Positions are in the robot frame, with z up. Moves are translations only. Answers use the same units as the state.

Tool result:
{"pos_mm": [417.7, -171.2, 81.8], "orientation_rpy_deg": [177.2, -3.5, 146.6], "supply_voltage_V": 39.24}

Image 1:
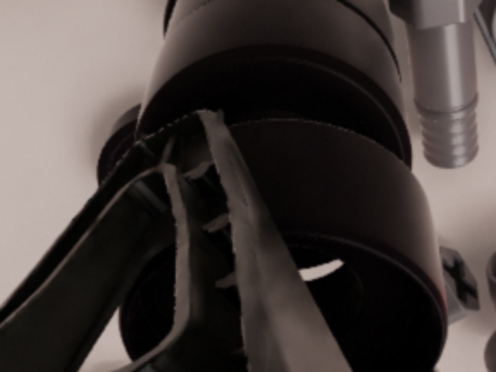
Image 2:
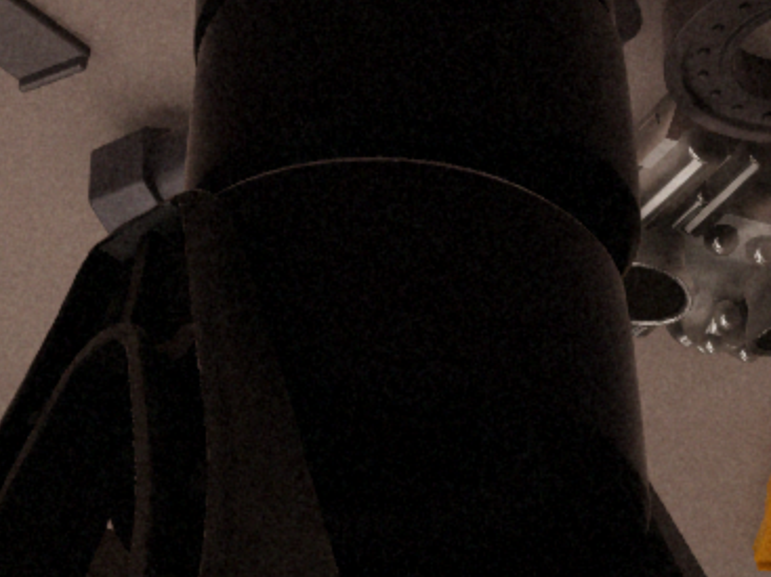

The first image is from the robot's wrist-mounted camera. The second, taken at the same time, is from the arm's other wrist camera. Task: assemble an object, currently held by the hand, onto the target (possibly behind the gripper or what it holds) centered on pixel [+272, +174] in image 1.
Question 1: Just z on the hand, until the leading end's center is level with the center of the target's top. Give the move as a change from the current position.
[0.0, 0.0, -7.4]
